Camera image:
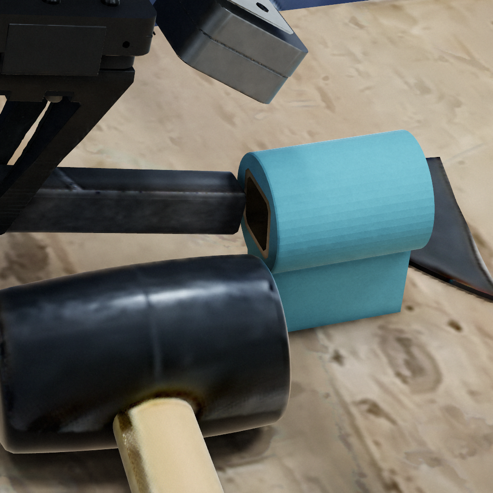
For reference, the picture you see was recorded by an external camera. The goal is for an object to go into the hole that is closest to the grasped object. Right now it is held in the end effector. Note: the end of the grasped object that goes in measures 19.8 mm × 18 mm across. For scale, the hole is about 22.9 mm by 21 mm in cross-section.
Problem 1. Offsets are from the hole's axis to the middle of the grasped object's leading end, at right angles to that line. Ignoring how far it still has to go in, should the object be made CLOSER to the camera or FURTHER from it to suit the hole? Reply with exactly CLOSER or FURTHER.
CLOSER

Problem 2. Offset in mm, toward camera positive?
-12.3 mm

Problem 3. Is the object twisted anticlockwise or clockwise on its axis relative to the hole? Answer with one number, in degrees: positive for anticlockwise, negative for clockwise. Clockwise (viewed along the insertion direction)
1

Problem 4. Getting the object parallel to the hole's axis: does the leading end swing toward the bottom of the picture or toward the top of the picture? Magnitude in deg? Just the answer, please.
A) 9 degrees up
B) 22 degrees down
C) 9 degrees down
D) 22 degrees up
A

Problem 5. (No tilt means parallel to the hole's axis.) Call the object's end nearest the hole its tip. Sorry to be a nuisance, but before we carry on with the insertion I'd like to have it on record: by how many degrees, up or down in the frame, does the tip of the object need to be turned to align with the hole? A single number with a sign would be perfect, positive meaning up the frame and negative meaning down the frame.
+9°

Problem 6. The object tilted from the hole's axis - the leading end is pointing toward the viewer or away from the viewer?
away

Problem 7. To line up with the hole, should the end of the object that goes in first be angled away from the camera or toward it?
toward

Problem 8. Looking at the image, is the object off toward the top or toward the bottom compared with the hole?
It's off toward the top of the image.

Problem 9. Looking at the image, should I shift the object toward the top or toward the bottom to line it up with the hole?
Shift it toward the bottom of the image.

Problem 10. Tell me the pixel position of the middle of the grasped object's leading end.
(234, 203)

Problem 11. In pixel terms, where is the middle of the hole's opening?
(256, 213)

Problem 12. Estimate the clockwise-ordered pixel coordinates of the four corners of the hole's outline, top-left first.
(247, 172), (268, 207), (265, 255), (244, 219)

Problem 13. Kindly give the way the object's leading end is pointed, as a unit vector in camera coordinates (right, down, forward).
[0.91, 0.00, 0.40]

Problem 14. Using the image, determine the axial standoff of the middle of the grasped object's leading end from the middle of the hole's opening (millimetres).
3.7 mm

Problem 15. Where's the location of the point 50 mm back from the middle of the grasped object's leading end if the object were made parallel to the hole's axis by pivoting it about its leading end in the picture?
(103, 223)

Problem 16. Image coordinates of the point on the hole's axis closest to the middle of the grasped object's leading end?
(246, 215)

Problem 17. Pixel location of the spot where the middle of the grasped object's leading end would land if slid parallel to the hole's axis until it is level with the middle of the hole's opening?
(244, 201)
